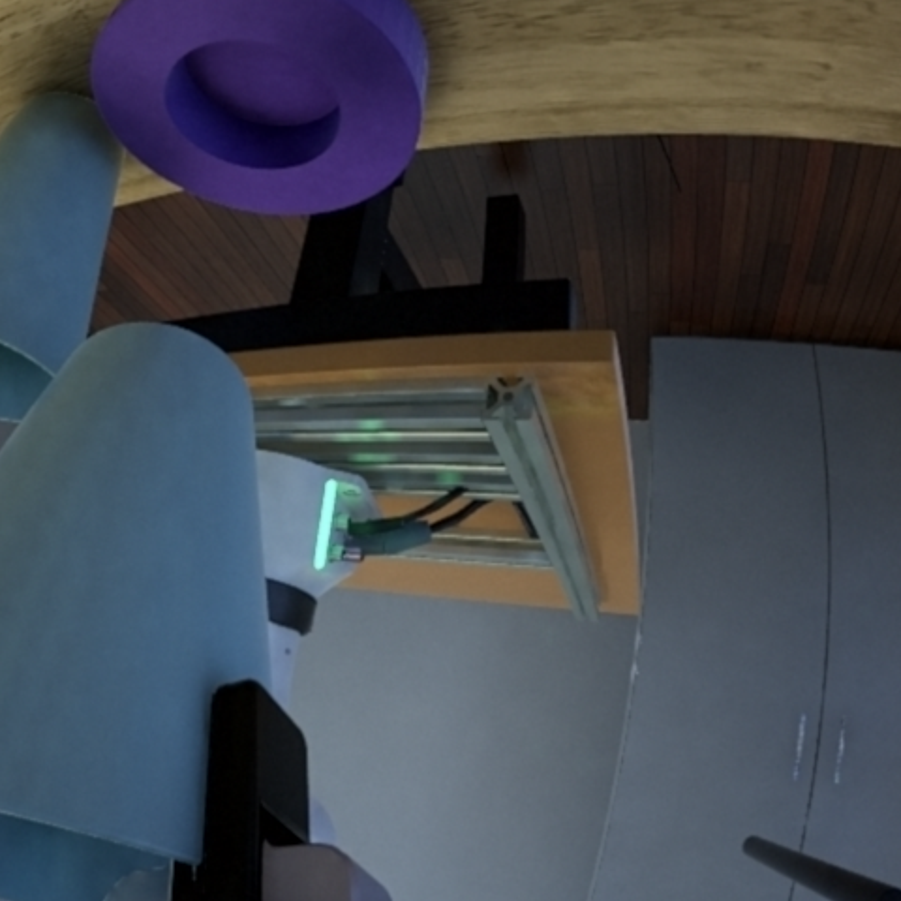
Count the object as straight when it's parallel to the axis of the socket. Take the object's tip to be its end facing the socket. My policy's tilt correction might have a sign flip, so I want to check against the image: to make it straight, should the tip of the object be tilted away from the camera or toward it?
The tip should be tilted toward the camera.
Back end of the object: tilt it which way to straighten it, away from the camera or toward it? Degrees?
Away from the camera, 27°
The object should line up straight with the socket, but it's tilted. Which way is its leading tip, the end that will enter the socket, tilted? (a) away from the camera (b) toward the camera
a
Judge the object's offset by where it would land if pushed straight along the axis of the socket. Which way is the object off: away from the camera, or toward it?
away
